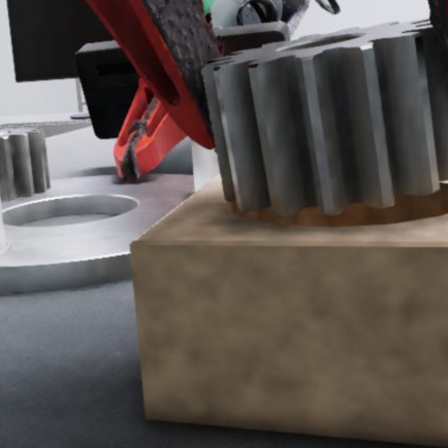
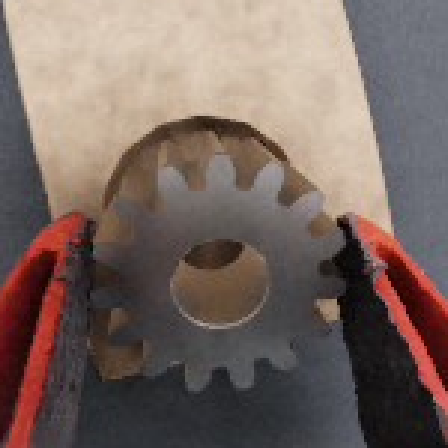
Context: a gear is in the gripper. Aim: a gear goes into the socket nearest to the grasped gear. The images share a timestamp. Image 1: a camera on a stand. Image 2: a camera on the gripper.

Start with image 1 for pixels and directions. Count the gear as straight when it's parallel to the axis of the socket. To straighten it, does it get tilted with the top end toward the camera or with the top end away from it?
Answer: Top away
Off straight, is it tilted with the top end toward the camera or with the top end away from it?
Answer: Top toward
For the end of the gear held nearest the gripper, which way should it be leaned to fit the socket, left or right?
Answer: right
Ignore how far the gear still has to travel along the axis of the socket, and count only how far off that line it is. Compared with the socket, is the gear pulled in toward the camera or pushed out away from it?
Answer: Pulled in
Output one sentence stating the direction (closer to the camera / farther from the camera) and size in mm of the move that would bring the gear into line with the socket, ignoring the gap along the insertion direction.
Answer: Move it 2.3 mm farther from the camera.
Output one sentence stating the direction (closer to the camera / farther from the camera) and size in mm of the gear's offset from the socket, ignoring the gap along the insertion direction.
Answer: The gear is 2.3 mm closer to the camera.
